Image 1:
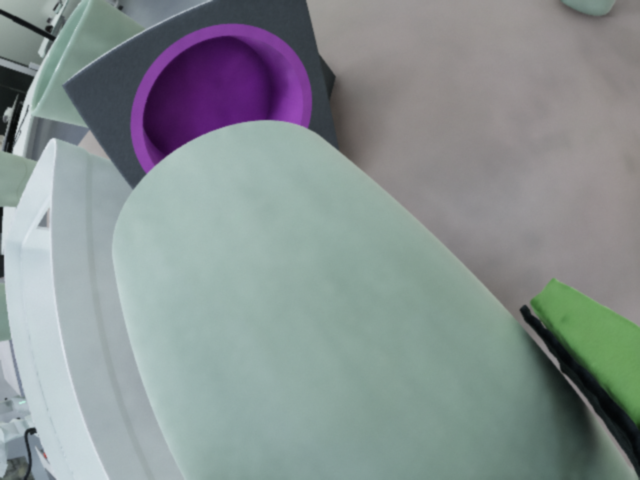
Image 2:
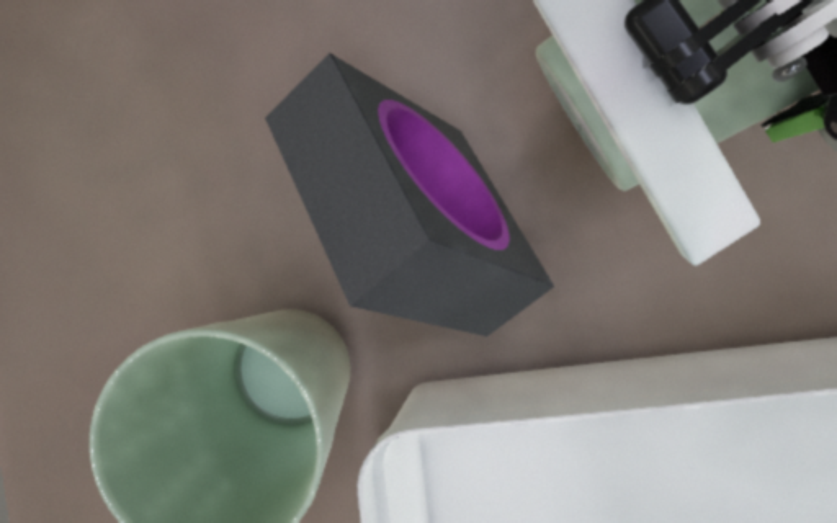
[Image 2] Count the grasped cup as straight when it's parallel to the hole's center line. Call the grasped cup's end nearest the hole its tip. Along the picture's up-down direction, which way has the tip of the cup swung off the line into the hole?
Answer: Upward

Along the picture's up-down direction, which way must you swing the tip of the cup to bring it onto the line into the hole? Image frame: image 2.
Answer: Downward

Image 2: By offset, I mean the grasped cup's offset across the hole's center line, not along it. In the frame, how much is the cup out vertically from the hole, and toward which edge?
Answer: 18 mm, toward the bottom edge

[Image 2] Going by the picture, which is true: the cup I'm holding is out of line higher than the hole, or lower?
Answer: lower

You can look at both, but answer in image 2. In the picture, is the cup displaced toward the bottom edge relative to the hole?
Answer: Yes

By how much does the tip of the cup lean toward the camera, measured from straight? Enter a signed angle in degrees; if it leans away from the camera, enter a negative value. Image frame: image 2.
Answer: 12°

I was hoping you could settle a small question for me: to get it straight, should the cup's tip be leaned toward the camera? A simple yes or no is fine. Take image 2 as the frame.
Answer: No

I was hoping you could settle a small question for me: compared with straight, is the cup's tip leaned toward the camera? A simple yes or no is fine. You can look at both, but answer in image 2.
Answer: Yes

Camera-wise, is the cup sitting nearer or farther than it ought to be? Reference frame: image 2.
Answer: nearer
